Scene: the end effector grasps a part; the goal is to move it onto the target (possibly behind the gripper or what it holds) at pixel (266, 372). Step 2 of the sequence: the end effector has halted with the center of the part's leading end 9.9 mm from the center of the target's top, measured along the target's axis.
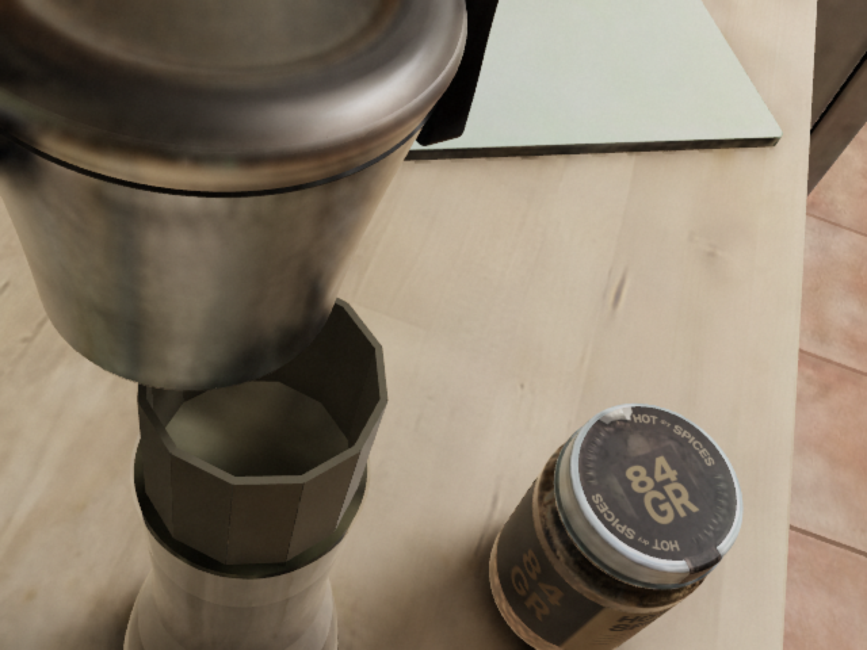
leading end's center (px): [193, 269]
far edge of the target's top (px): [269, 273]
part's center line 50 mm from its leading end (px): [204, 23]
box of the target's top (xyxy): [137, 274, 387, 484]
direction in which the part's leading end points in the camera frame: [-0.23, 0.57, 0.79]
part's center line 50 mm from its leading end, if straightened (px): [194, 26]
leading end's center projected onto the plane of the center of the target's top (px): [193, 303]
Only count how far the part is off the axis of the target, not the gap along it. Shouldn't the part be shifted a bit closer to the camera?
Yes
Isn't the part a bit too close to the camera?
No
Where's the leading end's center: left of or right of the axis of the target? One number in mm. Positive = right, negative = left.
-13.1
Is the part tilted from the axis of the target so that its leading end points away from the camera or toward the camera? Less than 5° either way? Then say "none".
none
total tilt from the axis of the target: 2°
